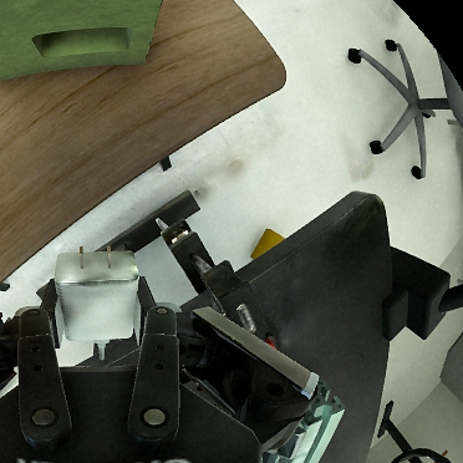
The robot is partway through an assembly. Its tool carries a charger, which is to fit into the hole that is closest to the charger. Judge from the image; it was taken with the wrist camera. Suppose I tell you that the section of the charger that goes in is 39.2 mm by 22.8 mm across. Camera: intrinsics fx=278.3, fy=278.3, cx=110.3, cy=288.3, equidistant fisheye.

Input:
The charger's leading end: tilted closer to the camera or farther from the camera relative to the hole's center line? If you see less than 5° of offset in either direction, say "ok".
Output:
Closer
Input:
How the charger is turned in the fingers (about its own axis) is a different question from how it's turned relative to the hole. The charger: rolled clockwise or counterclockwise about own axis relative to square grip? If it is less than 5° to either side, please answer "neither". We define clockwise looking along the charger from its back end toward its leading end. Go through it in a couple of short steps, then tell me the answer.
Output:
Across its leading end, its midline runs from [79, 250] to [110, 249]
Square in the fingers, that would run from [79, 250] to [110, 249]
So it's rolled about 0°
So: neither
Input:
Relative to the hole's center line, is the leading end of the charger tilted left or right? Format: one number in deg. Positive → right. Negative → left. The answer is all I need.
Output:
1
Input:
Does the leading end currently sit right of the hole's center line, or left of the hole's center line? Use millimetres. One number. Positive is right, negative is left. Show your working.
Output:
Leading end at [95, 249], hole at [83, 42]
Gap along the axis ≈ 98.8 mm
Pushed straight in, it lands at [82, 39]
Its miss has a component of 0.4 px left
Scale that way ≈ 2.27 px/mm
Offset = 0.4 / 2.27 = 0.2 mm
So: -0.2
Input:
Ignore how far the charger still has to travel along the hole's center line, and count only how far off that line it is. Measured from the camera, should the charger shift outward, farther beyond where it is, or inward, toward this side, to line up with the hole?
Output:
Outward
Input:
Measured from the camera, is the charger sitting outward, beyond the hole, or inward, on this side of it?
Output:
Inward
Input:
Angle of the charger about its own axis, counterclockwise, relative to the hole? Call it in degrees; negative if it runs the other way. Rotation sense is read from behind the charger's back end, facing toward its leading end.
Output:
-2
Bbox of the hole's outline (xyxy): [29, 26, 133, 58]
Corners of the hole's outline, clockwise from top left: [29, 36], [133, 26], [129, 51], [43, 58]
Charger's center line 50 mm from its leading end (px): [98, 318]
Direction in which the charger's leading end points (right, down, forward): [0.00, -0.70, -0.72]
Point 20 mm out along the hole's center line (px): [85, 79]
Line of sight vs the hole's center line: 62°
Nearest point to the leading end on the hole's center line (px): [95, 247]
